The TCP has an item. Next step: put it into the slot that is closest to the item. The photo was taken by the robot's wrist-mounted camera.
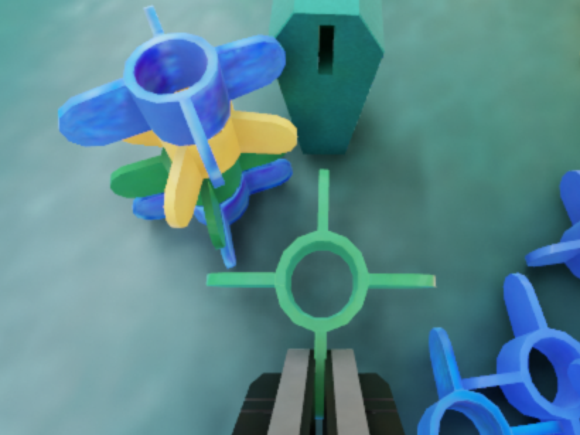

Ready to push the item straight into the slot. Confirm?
Not yet. Tilt the item's back end 10° to the near side, pivoting on its leading end. Shift the item 14 mm to the near side. Then slide it straight in.
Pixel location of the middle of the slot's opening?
(325, 51)
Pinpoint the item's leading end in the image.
(324, 171)
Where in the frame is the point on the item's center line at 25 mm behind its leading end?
(322, 267)
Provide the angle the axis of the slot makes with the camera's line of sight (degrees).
48
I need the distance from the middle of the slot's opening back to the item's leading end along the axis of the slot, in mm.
32
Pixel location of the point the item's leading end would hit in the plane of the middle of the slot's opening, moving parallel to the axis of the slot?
(327, 81)
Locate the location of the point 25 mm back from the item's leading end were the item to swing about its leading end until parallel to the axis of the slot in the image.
(321, 264)
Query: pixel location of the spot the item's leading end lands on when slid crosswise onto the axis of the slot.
(322, 146)
